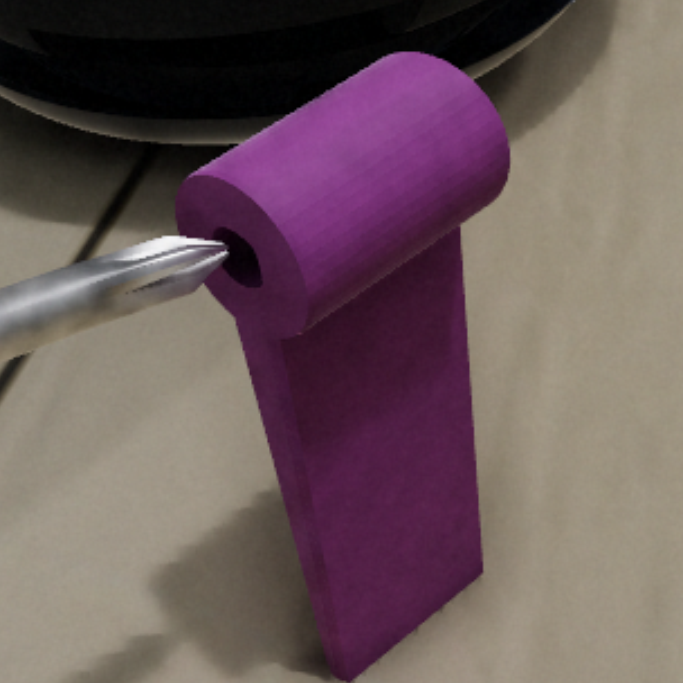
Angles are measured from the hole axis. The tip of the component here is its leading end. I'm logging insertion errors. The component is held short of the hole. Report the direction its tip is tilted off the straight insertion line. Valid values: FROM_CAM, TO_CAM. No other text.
FROM_CAM
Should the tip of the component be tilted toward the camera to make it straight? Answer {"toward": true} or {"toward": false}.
{"toward": true}
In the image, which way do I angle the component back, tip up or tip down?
Tip up
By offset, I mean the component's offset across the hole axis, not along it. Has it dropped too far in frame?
No
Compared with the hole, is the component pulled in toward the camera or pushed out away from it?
Pulled in
